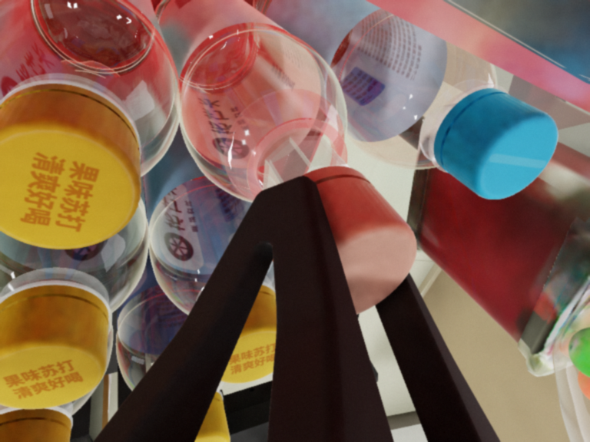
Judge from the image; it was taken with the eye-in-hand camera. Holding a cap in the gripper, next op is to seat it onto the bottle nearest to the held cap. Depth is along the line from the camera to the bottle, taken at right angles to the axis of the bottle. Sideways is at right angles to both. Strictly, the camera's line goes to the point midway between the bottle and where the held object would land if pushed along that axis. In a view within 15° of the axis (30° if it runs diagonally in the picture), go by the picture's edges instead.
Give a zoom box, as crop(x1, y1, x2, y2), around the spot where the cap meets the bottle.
crop(200, 60, 420, 280)
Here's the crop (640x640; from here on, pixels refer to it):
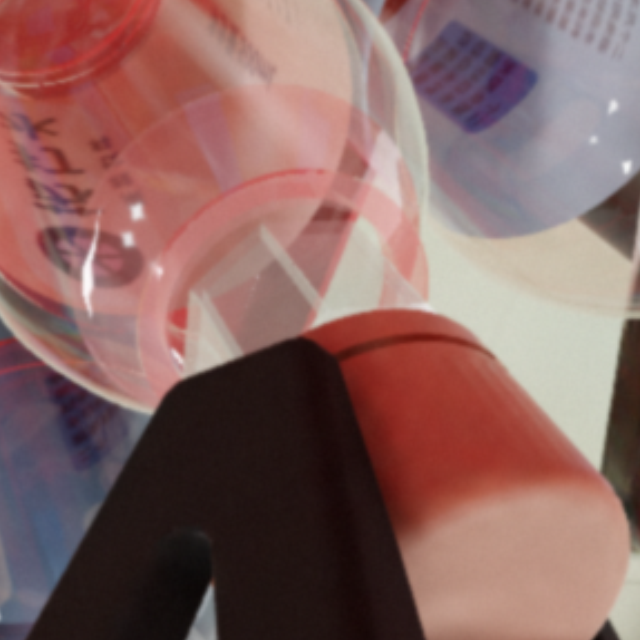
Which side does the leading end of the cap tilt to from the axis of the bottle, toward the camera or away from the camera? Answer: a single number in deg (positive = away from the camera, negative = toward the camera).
-5
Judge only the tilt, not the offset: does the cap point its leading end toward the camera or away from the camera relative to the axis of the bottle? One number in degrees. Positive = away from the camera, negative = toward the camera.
-5
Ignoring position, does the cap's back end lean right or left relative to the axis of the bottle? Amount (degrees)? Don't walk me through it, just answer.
right, 1°
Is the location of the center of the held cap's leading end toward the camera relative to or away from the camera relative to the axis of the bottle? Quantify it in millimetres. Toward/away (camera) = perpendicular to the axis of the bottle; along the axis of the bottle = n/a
toward, 3.8 mm
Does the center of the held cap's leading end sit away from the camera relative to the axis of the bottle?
no
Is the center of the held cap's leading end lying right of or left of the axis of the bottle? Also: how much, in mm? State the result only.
left, 2.9 mm
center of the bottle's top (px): (357, 417)
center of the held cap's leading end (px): (346, 460)
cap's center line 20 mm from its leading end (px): (465, 632)
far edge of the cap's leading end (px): (406, 547)
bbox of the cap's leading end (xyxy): [178, 309, 501, 589]
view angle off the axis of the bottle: 42°
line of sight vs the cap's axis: 48°
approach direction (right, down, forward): [-0.33, -0.58, 0.74]
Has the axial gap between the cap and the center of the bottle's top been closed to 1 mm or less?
no
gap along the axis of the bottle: 7.9 mm
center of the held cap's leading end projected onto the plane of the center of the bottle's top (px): (312, 409)
